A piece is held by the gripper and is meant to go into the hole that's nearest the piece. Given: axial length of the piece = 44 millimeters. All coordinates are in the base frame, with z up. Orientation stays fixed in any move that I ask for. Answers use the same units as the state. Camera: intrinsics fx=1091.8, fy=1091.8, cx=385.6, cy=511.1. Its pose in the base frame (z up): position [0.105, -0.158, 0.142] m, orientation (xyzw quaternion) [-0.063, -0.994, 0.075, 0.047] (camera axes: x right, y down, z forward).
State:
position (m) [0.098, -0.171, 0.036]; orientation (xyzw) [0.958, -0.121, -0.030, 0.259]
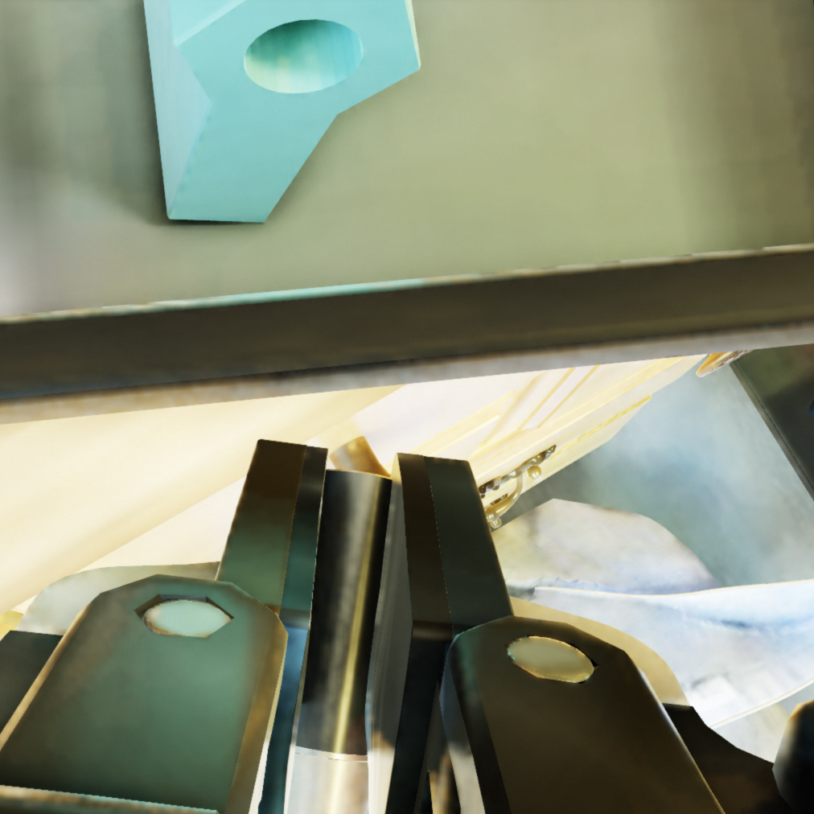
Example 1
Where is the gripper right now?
[0.098, -0.171, 0.036]
